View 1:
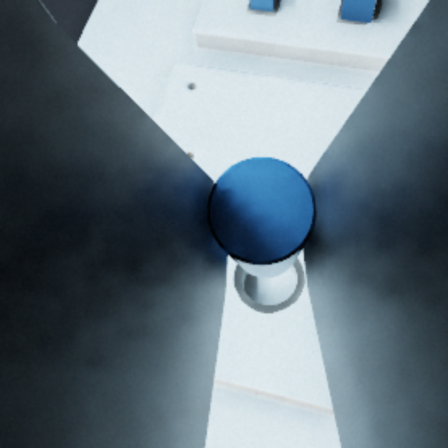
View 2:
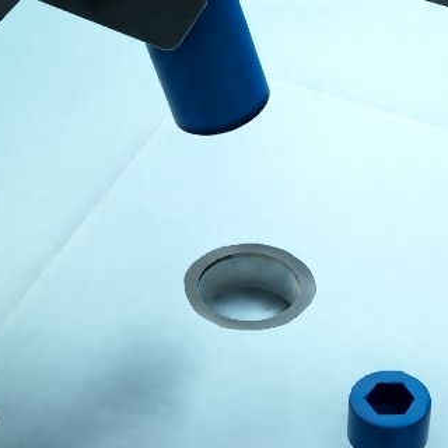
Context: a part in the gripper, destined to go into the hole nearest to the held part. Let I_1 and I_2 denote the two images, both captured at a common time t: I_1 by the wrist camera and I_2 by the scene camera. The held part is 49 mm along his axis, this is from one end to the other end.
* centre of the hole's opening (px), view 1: (269, 278)
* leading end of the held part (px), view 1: (265, 244)
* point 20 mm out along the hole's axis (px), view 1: (266, 254)
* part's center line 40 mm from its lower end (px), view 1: (262, 219)
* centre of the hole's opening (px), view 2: (248, 286)
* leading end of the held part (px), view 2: (222, 106)
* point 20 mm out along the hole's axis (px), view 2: (250, 194)
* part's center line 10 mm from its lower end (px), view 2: (204, 55)
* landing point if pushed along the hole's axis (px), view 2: (221, 284)
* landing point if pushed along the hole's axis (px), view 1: (271, 292)
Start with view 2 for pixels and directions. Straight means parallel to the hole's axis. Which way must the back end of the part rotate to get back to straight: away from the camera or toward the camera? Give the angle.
Toward the camera, 1.8°
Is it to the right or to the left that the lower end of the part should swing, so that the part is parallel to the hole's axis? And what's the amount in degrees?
left, 16.7°
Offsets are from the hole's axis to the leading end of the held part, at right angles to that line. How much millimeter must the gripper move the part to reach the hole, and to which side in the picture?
4.6 mm to the right
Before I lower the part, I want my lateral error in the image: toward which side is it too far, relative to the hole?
The left.
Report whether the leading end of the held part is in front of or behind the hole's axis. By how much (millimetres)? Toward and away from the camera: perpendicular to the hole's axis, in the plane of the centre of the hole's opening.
behind, 0.4 mm
